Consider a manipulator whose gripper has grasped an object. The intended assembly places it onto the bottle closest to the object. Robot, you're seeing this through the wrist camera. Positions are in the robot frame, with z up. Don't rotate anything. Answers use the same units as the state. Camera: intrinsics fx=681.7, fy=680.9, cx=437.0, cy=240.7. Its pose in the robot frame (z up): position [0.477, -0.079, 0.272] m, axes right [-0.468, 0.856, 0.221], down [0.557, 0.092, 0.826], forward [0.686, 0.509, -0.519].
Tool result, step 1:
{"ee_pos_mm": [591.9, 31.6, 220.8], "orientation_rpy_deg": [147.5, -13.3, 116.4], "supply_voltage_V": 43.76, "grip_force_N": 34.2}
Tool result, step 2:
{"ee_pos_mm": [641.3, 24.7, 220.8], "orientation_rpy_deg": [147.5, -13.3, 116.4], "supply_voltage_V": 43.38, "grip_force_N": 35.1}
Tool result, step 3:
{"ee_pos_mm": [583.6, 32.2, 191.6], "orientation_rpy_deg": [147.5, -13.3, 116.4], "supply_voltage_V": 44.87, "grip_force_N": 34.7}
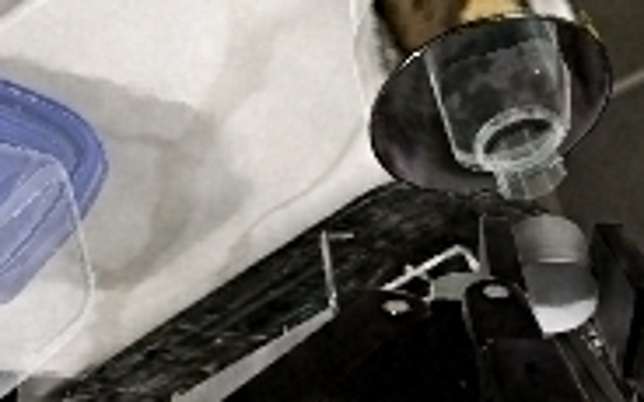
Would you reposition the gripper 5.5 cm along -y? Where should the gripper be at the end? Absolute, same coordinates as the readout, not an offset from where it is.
[583.6, -22.8, 191.6]
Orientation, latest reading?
[147.5, -13.3, 116.4]
